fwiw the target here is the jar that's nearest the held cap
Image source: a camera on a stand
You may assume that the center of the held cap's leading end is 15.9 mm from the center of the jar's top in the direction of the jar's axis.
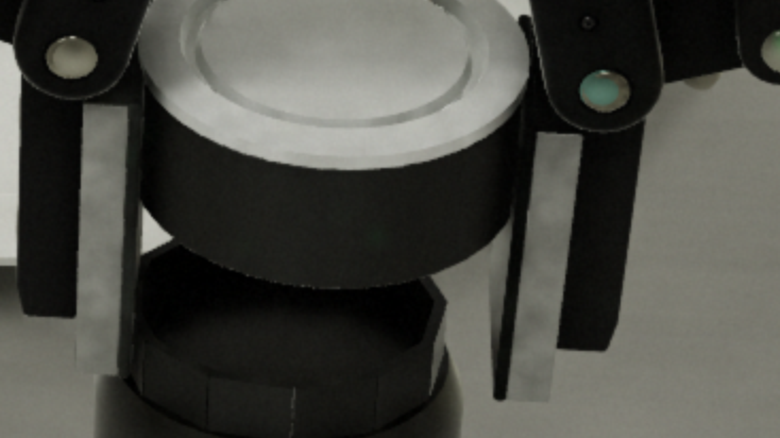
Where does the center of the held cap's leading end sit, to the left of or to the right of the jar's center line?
Right
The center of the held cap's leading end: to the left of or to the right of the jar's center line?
Right
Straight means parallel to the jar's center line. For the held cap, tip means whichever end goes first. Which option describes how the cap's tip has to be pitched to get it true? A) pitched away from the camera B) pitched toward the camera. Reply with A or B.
B
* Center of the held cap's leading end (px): (324, 175)
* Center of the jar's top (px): (284, 299)
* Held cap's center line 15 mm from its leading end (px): (333, 57)
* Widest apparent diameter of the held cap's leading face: 385 px
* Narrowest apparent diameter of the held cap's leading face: 218 px
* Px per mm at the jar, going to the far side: 4.8
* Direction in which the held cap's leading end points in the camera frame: [-0.04, 0.83, 0.55]
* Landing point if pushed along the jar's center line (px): (316, 301)
